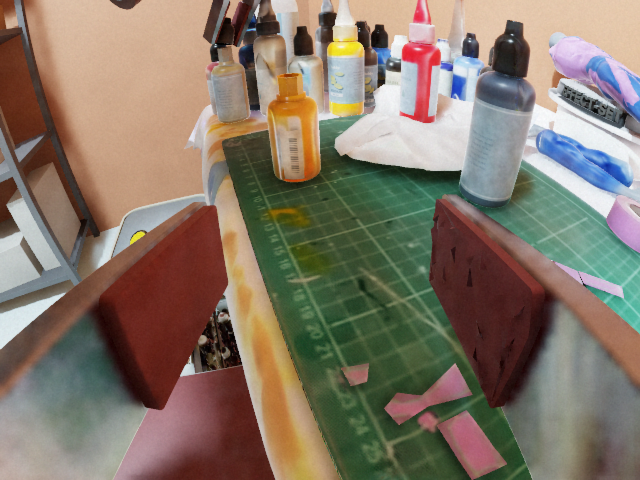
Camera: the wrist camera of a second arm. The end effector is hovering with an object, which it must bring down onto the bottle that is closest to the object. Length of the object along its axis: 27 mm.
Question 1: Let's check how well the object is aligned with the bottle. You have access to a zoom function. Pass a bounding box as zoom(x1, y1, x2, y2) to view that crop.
zoom(180, 0, 280, 100)
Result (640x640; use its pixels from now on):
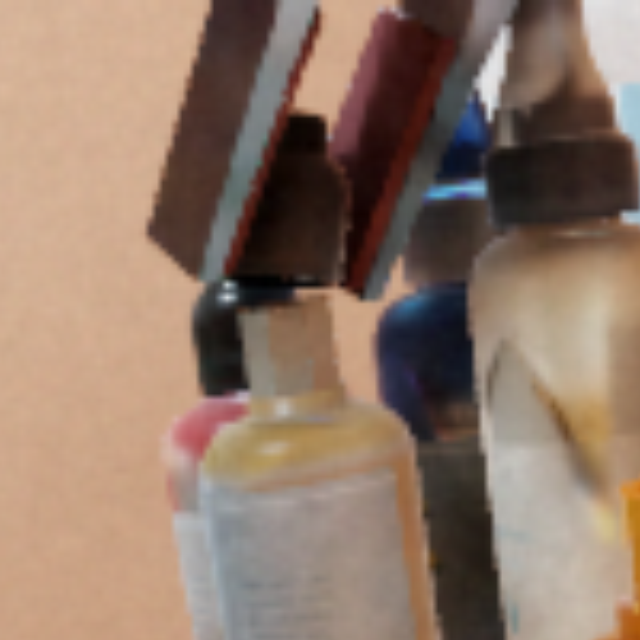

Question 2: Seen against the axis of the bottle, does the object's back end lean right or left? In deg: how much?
Right, 14°

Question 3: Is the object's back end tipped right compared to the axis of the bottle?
Yes

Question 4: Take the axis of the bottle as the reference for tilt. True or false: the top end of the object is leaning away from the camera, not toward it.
True
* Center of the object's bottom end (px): [276, 282]
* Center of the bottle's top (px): [284, 303]
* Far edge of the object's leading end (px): [274, 289]
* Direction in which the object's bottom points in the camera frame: [-0.14, 0.89, 0.42]
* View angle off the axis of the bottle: 85°
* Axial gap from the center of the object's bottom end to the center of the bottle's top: 3.6 mm
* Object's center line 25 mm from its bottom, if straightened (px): [256, 127]
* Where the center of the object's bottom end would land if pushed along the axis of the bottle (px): [279, 304]
